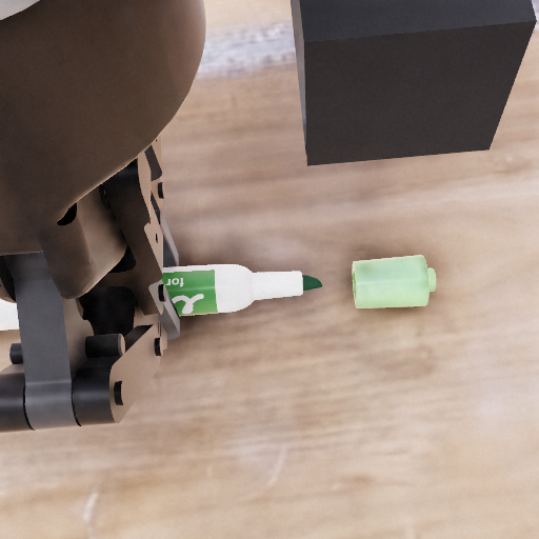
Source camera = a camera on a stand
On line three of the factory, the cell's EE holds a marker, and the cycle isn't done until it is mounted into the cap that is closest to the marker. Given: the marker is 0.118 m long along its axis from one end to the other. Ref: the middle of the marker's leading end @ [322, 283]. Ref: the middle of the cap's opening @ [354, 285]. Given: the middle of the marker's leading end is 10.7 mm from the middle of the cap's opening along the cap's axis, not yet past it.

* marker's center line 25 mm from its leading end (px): [247, 288]
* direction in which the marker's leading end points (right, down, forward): [1.00, -0.07, -0.01]
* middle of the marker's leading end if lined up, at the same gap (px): [322, 287]
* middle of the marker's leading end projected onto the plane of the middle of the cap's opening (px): [354, 281]

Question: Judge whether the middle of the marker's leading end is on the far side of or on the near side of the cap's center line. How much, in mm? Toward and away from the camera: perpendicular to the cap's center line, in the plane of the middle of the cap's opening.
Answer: Unclear from this view: somewhere between 4 mm to the near side and 13 mm to the far side. I'd look again from closer, or from another side.

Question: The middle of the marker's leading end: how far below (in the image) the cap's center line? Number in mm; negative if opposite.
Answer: -1
